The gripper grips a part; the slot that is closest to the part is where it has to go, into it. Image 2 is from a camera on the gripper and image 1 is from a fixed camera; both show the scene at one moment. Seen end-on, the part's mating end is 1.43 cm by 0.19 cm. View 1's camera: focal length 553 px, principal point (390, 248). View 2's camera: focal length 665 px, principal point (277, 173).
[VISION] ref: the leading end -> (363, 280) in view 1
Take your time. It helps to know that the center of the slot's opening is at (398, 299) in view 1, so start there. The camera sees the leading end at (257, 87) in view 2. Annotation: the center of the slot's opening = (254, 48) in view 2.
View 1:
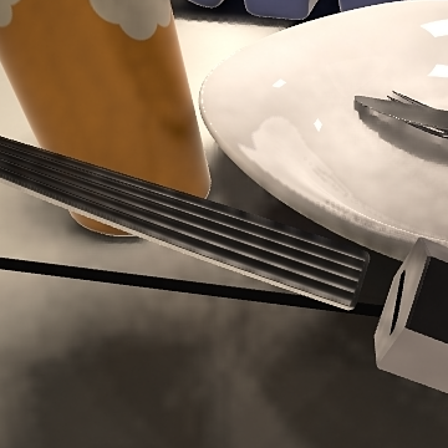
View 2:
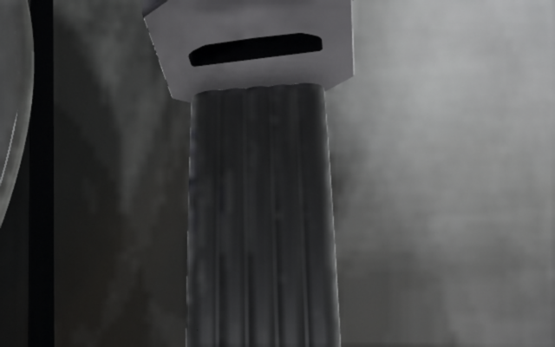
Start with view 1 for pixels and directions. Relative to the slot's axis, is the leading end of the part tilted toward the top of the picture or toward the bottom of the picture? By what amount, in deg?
up, 3 degrees
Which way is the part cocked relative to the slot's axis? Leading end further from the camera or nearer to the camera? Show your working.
If it were straight, the part would be seen about 82° from end-on
It's seen about 88° from end-on
Its back end leans 88 - 82 = 6° further from the camera, so its leading end points nearer to the camera
So: nearer
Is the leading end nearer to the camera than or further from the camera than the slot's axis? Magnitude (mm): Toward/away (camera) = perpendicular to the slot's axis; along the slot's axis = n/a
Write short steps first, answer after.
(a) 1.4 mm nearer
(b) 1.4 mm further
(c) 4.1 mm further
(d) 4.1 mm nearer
View 1: leading end at (363, 280), slot at (398, 299)
View 2: leading end at (257, 87), slot at (254, 48)
Let g be the gap along the axis, d the offset away from view 1's camera, and s the offset downward in view 1
s ≈ -0.9 mm
In view 1 it looks 7.3 mm out along the axis: 0.98 g + 0.21 d = 7.3
In view 2 it looks 0.1 mm across the axis (right is positive): -0.6 d + 0.8 s = 0.1
Solving: g = 7.7 mm, d = -1.4 mm
So: a
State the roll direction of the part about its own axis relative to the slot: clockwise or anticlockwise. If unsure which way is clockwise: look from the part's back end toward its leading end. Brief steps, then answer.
Across its leading end, its midline runs from (354, 310) to (371, 254)
Matched to the slot, that would run from (354, 309) to (371, 254)
So it's rolled about 2° clockwise
So: clockwise
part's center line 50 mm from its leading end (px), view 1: (98, 192)
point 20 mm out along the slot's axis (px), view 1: (298, 261)
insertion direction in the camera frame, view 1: [0.92, 0.37, 0.16]
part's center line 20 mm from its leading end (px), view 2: (261, 260)
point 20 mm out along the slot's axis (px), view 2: (262, 188)
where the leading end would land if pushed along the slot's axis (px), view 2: (255, 38)
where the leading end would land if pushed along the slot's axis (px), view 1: (401, 295)
